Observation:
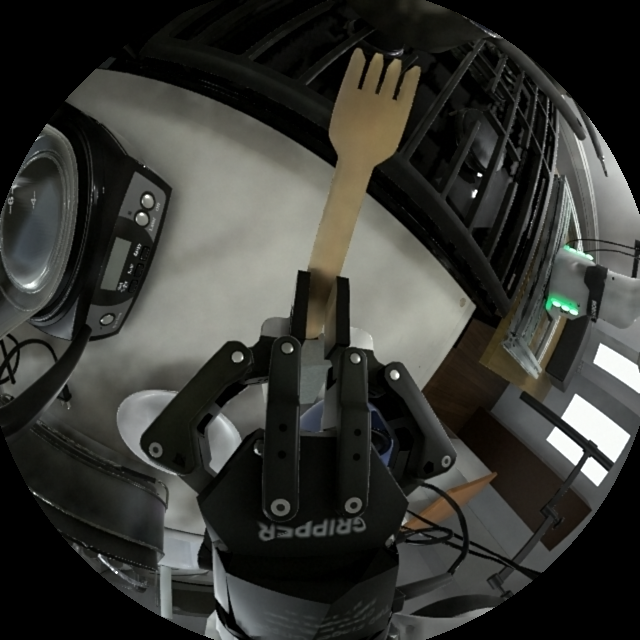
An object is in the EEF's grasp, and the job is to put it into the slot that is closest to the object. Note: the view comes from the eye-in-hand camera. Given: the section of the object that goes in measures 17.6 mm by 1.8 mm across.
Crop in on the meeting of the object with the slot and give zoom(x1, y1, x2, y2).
zoom(270, 260, 370, 360)
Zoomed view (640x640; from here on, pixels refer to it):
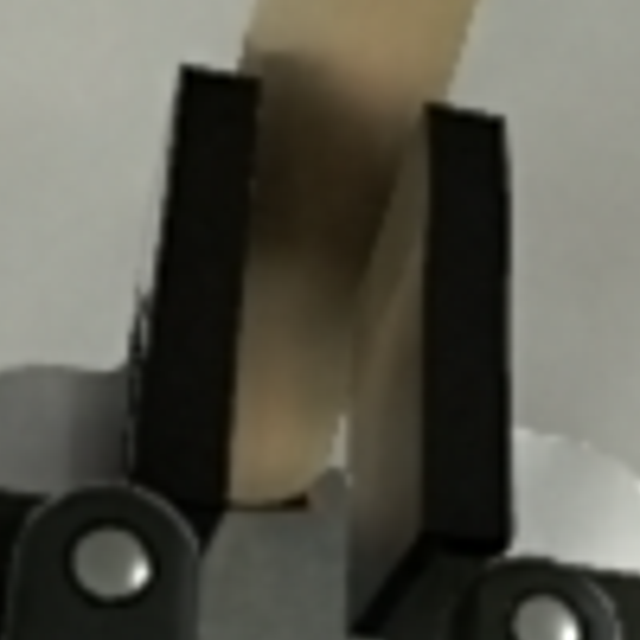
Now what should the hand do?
Roll the object 20° counterclockwise, as seen from its tail end. Then guide it straight in.
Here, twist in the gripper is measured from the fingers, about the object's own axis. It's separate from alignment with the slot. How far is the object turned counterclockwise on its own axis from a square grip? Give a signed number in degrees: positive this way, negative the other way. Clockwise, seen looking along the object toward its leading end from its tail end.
-9
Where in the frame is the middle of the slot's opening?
(224, 500)
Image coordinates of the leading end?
(225, 494)
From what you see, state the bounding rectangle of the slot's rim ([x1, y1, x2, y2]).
[136, 490, 311, 509]
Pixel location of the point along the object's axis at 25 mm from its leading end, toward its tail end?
(275, 320)
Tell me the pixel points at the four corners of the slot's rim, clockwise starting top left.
(136, 490), (306, 490), (311, 509), (139, 509)
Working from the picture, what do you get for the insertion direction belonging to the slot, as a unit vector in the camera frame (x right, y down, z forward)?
[-0.24, 0.70, 0.67]
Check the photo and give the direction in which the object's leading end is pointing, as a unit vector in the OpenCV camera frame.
[-0.23, 0.69, 0.68]
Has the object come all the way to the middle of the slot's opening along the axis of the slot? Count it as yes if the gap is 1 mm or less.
Yes
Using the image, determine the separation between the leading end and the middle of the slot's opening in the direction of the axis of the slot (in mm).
0.7
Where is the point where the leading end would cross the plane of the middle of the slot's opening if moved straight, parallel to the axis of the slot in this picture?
(224, 499)
